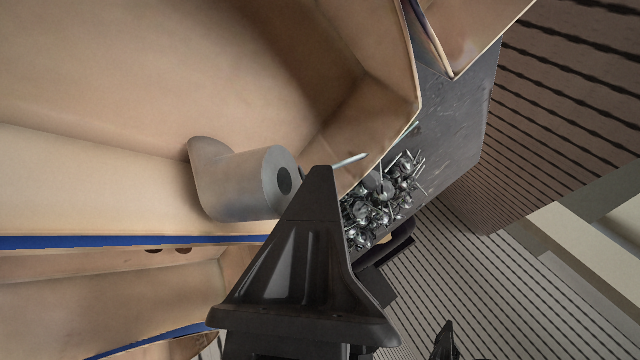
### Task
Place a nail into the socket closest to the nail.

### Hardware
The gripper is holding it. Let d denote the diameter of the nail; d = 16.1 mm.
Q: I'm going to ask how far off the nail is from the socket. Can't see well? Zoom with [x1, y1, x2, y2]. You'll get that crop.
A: [220, 100, 400, 280]
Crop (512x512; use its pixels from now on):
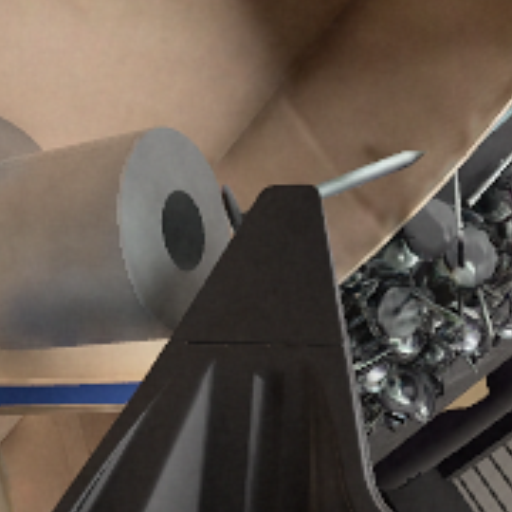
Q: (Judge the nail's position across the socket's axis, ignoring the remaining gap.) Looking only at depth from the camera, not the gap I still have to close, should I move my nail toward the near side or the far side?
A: Toward the far side.
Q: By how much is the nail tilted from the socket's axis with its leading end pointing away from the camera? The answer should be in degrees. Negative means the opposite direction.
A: -18
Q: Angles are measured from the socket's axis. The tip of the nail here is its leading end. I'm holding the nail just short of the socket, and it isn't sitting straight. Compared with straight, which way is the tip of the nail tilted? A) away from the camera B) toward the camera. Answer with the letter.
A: B
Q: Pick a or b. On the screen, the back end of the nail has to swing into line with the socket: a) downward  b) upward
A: a
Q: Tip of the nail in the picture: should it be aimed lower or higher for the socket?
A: higher
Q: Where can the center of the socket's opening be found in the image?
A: (184, 230)
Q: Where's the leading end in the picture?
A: (231, 225)
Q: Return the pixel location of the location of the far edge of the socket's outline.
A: (203, 227)
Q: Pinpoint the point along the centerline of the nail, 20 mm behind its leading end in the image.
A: (327, 188)
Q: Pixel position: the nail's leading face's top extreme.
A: (217, 186)
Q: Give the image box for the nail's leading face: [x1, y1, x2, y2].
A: [216, 186, 246, 263]
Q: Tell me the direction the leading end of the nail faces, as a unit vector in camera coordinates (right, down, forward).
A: [-0.93, 0.35, 0.04]
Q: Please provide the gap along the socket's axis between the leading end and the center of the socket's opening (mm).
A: 12.5 mm
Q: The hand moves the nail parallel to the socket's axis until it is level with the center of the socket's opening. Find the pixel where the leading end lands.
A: (175, 233)
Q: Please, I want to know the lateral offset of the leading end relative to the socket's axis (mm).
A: 3.6 mm
